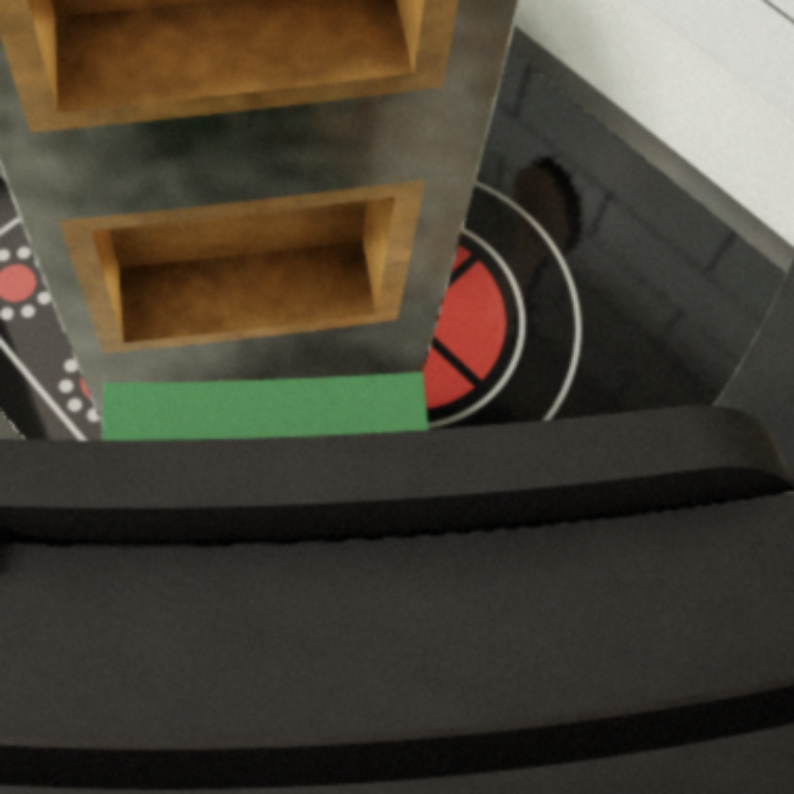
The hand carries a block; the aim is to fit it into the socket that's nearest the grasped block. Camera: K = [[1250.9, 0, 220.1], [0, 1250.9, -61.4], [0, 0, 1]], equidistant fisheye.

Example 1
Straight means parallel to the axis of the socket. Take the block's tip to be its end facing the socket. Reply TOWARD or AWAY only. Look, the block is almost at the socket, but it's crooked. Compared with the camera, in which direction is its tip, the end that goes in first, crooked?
TOWARD

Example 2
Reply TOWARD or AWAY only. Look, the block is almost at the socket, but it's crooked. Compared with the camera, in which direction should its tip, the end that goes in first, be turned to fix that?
AWAY

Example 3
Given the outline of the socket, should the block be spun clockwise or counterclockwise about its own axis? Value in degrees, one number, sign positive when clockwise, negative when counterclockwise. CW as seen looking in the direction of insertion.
-1

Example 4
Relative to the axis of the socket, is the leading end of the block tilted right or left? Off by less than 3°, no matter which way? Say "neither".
right

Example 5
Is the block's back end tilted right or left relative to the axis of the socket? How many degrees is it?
left, 5°

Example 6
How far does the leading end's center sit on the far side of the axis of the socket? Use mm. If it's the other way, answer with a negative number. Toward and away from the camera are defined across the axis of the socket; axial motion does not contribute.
-3

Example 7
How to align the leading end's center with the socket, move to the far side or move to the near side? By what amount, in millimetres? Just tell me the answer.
far side, 3 mm
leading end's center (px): (261, 421)
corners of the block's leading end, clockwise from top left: (102, 382), (423, 371), (390, 449), (129, 458)
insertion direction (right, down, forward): [-0.10, -0.75, 0.65]
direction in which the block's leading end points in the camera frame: [-0.02, -0.79, 0.61]
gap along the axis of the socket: 23 mm
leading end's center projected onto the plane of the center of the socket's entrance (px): (242, 268)
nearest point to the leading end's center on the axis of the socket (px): (266, 428)
